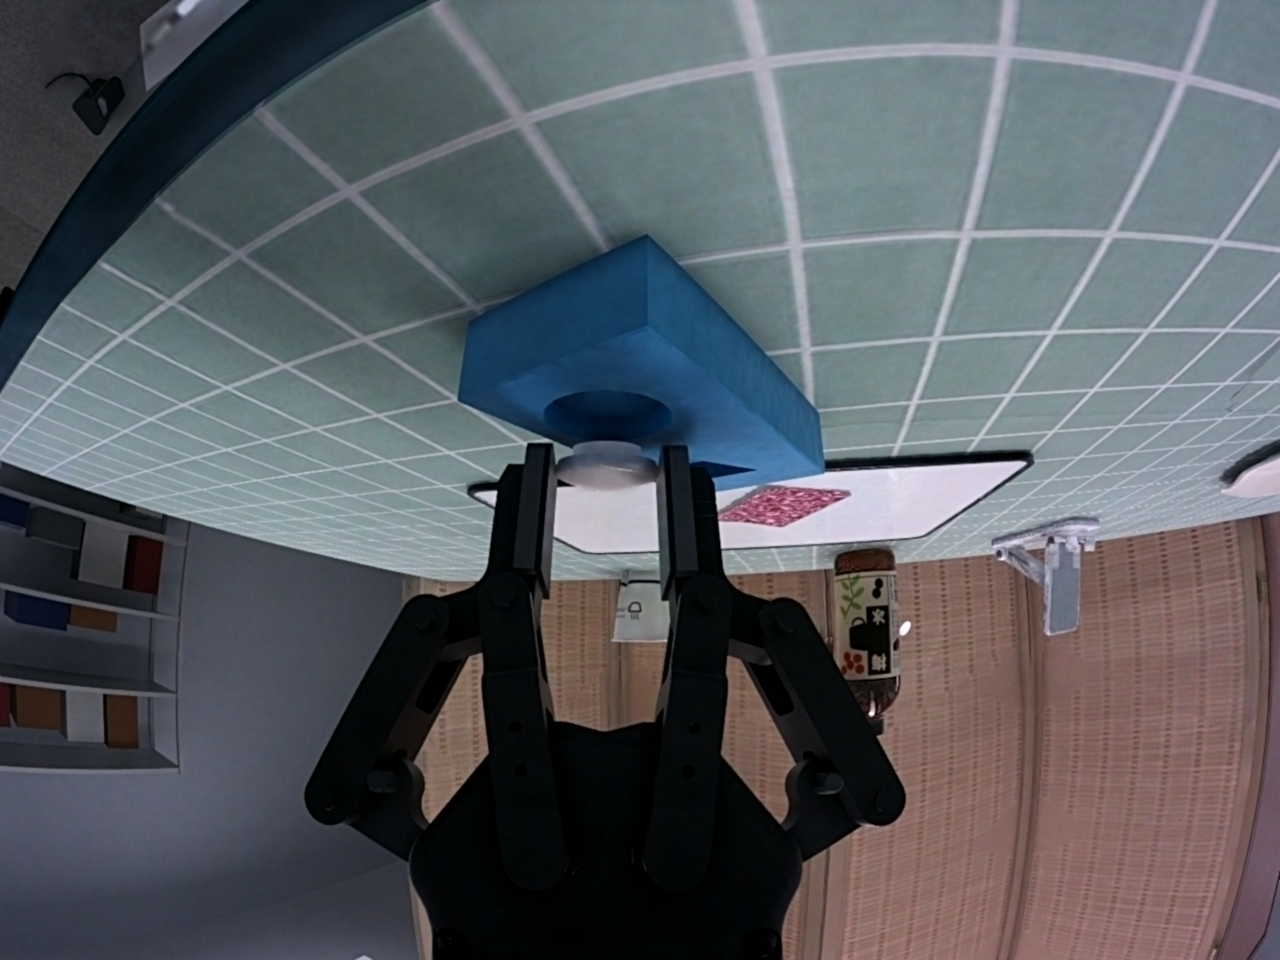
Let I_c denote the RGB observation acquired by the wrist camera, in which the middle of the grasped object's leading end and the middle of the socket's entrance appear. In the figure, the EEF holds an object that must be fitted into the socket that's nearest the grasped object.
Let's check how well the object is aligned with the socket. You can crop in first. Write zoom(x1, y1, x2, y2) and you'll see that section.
zoom(520, 340, 750, 570)
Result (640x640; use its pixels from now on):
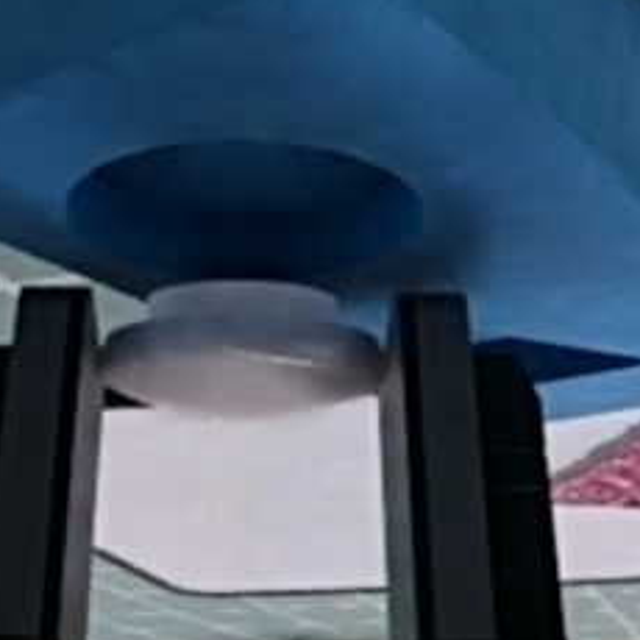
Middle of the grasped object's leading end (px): [242, 301]
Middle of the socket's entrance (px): [244, 217]
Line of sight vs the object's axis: 78°
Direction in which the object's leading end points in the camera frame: [0.00, -0.99, 0.15]
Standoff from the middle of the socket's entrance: 2.4 mm
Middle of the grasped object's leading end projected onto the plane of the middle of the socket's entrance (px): [242, 279]

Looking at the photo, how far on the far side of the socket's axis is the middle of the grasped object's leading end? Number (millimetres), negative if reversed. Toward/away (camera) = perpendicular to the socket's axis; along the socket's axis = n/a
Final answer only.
16.6

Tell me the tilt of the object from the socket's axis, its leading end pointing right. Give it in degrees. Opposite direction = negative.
0

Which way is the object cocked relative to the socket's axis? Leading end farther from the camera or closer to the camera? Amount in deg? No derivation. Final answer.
Closer, 7°

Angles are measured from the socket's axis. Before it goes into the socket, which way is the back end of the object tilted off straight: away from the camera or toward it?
The back end is tilted 7° away from the camera.
